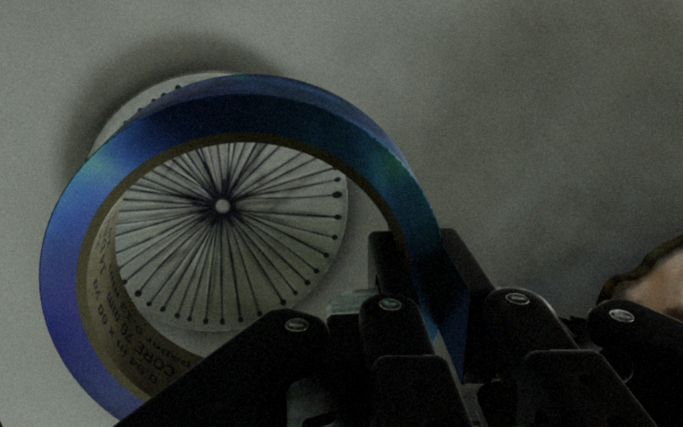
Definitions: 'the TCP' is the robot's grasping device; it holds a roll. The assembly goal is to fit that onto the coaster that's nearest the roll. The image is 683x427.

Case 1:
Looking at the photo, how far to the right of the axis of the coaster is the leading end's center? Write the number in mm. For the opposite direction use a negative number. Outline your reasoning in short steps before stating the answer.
Leading end at [253, 248], coaster at [216, 205]
Gap along the axis ≈ 72.9 mm
Pushed straight on, it lands at [257, 195]
Its miss has a component of 41.8 px right
Scale that way ≈ 2.62 px/mm
Offset = 41.8 / 2.62 = 16.0 mm
Final answer: 16.0
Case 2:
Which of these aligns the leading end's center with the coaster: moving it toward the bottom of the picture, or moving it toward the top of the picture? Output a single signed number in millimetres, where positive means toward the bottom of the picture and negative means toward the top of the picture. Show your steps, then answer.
Leading end at [253, 248], coaster at [216, 205]
Gap along the axis ≈ 72.9 mm
Pushed straight on, it lands at [257, 195]
Its miss has a component of 8.6 px toward the top of the picture
Scale that way ≈ 2.54 px/mm
Offset = 8.6 / 2.54 = 3.4 mm
Final answer: 3.4
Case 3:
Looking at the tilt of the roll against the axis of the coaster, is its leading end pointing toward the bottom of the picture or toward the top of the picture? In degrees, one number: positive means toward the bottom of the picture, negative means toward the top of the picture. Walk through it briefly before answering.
Leading end at [253, 248]
20 mm back along its center line: [248, 283]
If it were straight, that would be at [252, 271]
The difference has a component of 12.9 px toward the bottom of the picture
At about 3.94 px/mm, that's 12.9 / 3.94 = 3.3 mm
Its tail end leans asin(3.3 / 20) = 9° that way, so its leading end points toward the top of the picture
Final answer: -9
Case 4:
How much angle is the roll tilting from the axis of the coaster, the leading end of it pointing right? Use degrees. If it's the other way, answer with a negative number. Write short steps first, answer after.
Leading end at [253, 248]
20 mm back along its center line: [248, 283]
If it were straight, that would be at [252, 271]
The difference has a component of 3.6 px left
At about 4.13 px/mm, that's 3.6 / 4.13 = 0.9 mm
Its tail end leans asin(0.9 / 20) = 3° that way, so its leading end points right
Final answer: 3
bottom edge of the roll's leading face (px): [258, 396]
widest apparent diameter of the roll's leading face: 353 px
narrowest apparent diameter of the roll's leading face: 321 px
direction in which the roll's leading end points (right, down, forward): [-0.06, -0.30, 0.95]
